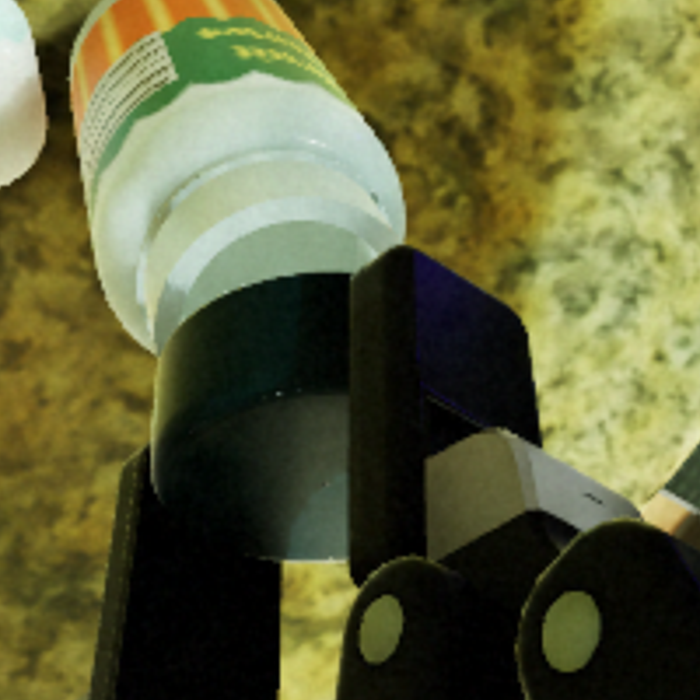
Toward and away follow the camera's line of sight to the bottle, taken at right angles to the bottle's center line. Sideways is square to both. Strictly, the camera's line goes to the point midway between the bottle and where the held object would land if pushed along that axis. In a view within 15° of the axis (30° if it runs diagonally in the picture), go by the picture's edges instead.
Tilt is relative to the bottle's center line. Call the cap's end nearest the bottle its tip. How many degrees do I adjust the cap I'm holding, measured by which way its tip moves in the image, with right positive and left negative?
-17.4°
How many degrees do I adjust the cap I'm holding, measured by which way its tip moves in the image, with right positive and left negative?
-17.4°
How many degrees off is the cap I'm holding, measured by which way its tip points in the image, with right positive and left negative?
17.4°
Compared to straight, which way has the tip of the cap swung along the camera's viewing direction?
Toward the camera
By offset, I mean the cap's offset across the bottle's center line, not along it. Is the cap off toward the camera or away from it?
toward
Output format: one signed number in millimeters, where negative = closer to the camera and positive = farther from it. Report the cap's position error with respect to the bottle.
-4.7
